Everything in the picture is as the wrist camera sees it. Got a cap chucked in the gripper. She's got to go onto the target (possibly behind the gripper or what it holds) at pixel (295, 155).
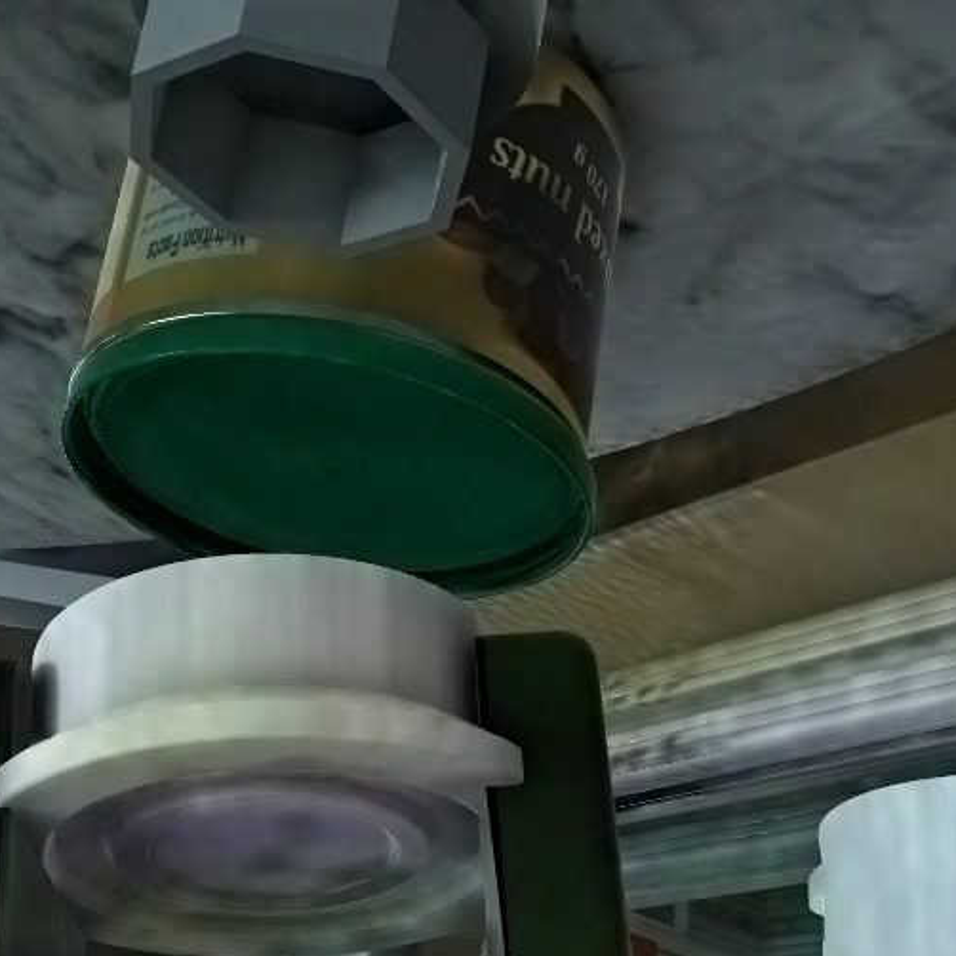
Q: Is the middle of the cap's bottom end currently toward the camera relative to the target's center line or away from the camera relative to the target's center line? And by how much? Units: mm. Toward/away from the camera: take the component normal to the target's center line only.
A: away, 1.7 mm
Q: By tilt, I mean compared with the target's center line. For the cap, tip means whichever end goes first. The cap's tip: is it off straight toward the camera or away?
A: Away, by 8.4°.
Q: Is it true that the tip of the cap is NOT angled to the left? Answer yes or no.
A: no
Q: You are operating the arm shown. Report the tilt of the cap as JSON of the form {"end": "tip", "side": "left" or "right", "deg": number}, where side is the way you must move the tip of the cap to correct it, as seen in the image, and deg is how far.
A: {"end": "tip", "side": "right", "deg": 10.3}
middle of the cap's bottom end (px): (269, 667)
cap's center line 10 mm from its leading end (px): (272, 816)
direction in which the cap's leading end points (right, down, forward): [-0.06, -0.90, 0.44]
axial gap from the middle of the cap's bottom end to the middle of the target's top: 35.1 mm
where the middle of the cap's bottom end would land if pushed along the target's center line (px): (362, 185)
